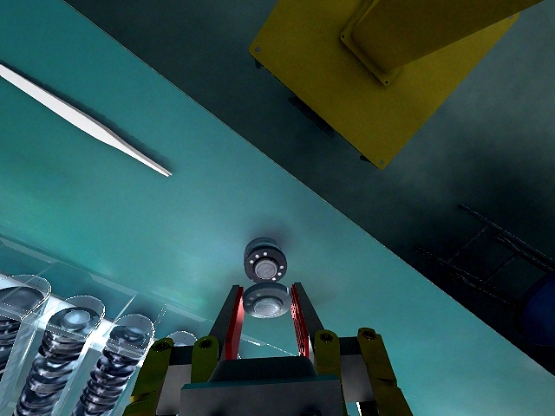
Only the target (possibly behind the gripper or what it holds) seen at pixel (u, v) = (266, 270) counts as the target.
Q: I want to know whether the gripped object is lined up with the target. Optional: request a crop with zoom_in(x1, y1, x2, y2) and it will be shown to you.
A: zoom_in(220, 240, 330, 350)
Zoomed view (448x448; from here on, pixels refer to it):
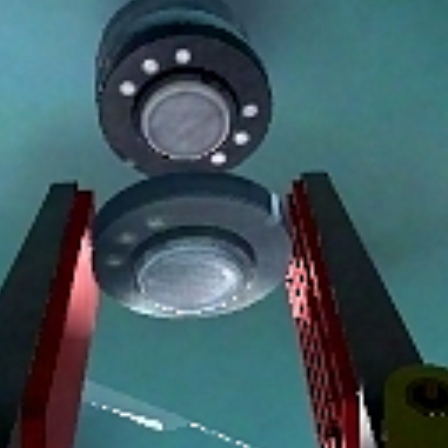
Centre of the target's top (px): [186, 124]
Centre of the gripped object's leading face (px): [191, 234]
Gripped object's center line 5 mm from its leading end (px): [192, 259]
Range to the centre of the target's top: 18.7 cm
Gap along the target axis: 23.3 mm
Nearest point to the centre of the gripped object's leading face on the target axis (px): [188, 203]
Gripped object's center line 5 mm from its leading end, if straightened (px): [192, 254]
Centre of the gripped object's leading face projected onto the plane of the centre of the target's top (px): [188, 153]
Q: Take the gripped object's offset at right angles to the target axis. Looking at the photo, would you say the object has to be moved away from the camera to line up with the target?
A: No
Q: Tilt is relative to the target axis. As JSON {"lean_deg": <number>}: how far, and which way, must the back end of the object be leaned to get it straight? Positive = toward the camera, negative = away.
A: {"lean_deg": 14}
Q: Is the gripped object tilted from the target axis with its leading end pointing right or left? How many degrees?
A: 0°
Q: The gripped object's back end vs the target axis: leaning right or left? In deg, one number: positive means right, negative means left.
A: 0
